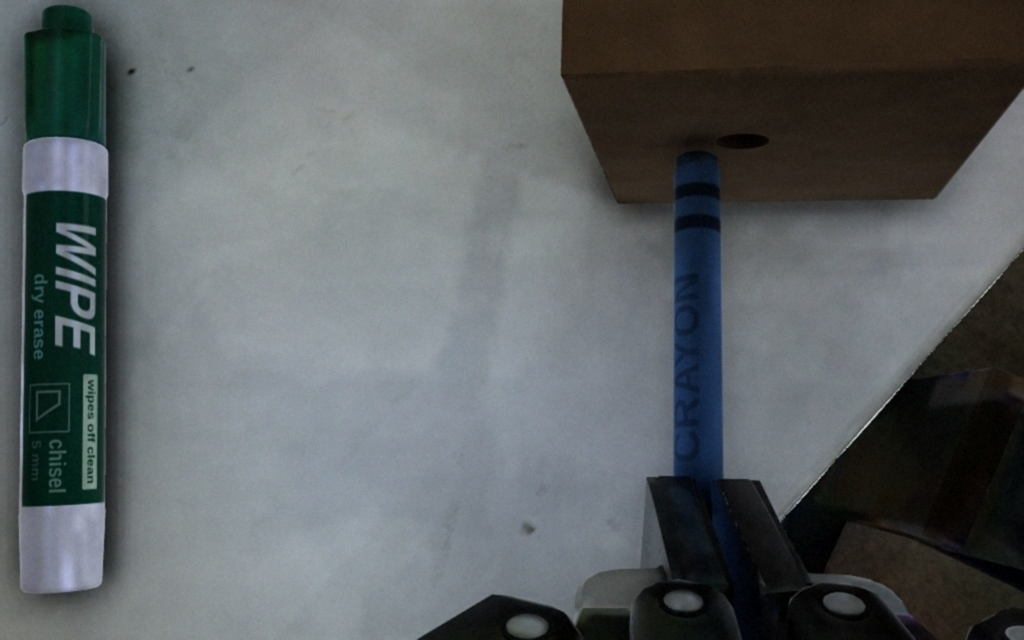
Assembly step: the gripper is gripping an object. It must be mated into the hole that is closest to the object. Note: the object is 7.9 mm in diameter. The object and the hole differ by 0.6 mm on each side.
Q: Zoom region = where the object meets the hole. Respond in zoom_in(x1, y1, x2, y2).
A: zoom_in(570, 60, 820, 310)
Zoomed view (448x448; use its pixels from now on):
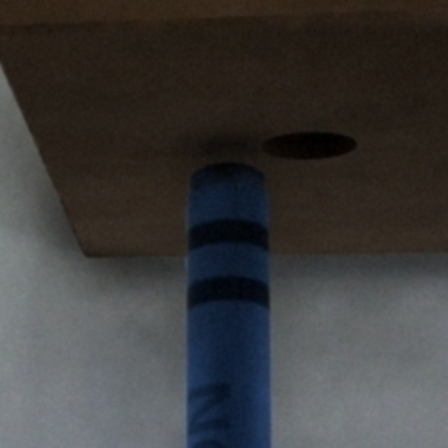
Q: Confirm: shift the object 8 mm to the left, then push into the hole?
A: Not yet. That move goes the wrong way. Tilt the object's rear end 10° away from the viewer, pivoting on its leading end. Move the object 8 mm to the right. Then guide it straight in.
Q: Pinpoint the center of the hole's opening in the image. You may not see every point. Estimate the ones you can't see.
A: (308, 146)
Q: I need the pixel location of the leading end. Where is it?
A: (227, 176)
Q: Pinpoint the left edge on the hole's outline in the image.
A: (259, 147)
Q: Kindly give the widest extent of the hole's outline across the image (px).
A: 97 px
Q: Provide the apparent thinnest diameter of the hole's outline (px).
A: 27 px
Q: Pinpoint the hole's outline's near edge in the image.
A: (309, 132)
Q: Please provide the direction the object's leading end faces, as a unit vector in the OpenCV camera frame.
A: [0.04, -0.96, 0.29]
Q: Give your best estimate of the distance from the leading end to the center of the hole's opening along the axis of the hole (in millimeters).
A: 3 mm
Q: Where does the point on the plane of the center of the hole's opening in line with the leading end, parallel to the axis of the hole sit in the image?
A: (227, 148)
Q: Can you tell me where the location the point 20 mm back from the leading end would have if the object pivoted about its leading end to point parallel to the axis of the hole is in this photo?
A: (224, 380)
